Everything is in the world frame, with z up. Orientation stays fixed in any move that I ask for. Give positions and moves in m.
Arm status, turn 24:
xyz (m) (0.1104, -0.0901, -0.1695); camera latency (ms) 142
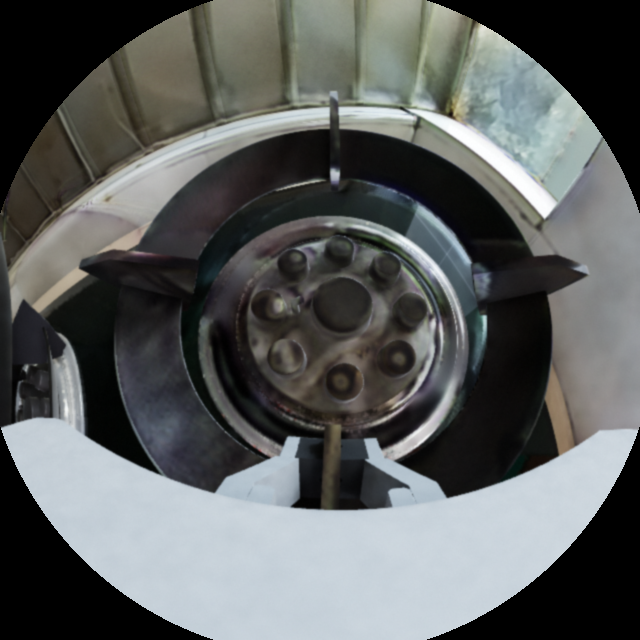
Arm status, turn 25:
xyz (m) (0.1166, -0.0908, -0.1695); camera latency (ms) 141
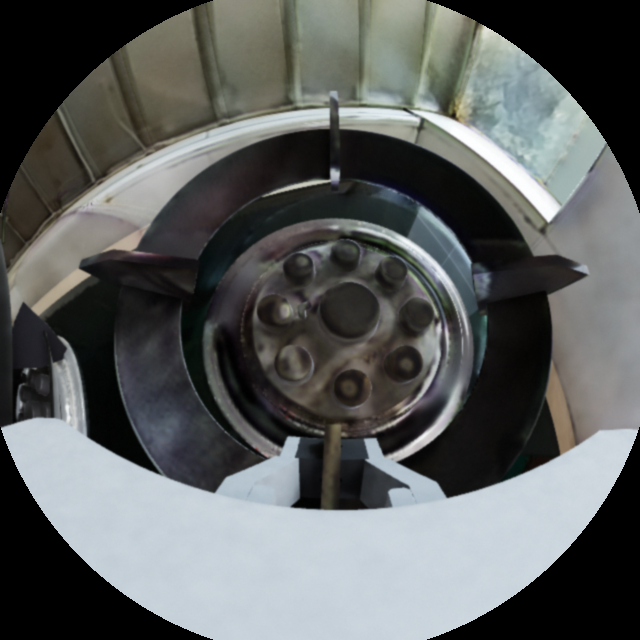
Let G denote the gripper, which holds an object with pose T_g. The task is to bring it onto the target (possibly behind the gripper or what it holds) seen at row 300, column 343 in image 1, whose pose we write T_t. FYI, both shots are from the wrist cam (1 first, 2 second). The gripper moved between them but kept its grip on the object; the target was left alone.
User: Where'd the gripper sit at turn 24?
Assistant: (0.1104, -0.0901, -0.1695)
